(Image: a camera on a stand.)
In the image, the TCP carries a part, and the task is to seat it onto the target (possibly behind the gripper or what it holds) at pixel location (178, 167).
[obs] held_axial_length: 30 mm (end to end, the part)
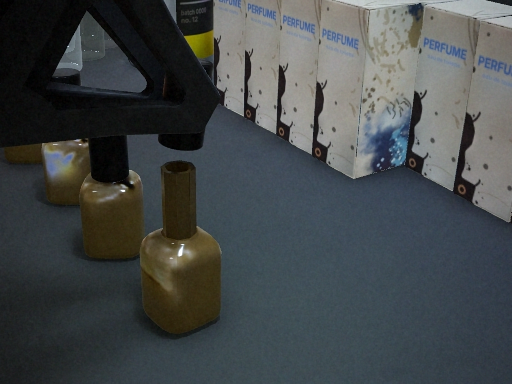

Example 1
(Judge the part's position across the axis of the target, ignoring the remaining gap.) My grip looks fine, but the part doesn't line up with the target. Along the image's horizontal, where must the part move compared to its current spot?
To the left of it.
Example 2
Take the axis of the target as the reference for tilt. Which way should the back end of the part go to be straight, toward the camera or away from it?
Toward the camera, by 5°.
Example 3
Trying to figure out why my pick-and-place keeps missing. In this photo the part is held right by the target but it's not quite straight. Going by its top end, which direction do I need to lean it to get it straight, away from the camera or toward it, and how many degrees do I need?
Toward the camera, 5°
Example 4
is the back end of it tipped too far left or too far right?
right
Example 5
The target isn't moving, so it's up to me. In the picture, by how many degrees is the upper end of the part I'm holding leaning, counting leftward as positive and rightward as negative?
-8°
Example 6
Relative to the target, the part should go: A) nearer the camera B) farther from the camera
A
